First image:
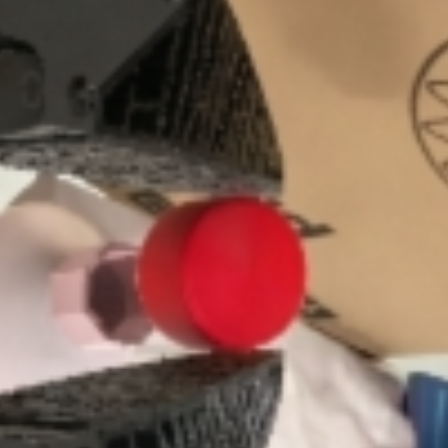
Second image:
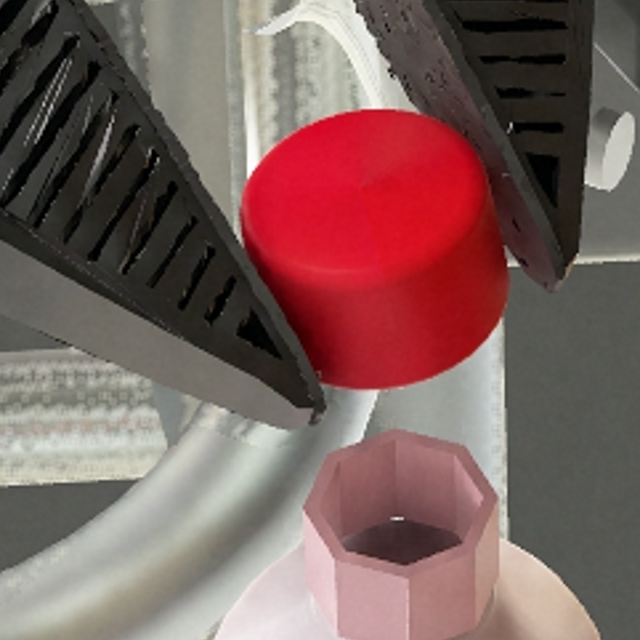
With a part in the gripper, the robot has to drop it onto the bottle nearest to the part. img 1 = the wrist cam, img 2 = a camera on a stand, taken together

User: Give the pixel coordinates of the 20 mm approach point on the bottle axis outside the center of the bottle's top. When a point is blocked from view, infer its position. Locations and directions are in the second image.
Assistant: (396, 365)

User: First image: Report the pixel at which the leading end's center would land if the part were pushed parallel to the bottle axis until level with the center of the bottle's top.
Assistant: (114, 290)

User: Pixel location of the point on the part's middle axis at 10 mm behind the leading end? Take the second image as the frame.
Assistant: (369, 230)

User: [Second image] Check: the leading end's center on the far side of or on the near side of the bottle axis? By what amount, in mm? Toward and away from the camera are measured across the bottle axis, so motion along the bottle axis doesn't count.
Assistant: far side, 2 mm

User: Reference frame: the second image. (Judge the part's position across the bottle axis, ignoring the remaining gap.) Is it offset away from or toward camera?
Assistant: Away

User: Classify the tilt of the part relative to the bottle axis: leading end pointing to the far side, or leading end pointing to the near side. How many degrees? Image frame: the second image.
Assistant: near side, 3°

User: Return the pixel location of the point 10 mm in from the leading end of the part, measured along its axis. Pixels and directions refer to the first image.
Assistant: (230, 273)

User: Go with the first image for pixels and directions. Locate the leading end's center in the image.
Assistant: (198, 275)

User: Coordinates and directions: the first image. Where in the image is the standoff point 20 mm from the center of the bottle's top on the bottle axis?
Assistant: (189, 281)

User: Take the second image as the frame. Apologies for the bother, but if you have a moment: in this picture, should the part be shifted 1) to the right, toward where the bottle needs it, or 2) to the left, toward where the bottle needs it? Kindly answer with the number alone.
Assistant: 1

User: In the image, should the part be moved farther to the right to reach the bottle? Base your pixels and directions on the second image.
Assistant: Yes

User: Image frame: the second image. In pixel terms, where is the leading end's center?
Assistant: (385, 305)

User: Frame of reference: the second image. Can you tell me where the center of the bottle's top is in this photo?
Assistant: (402, 502)

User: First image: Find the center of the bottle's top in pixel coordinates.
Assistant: (126, 292)

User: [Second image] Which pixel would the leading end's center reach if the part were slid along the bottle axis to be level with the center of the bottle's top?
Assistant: (392, 484)

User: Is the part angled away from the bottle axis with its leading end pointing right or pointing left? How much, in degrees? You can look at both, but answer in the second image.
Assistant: right, 7°

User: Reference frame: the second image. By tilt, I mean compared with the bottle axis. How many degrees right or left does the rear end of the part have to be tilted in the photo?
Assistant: 7° right.

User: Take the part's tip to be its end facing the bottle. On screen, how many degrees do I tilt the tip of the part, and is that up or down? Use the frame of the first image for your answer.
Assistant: 4°, down

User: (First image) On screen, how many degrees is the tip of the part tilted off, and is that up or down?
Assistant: 4°, up
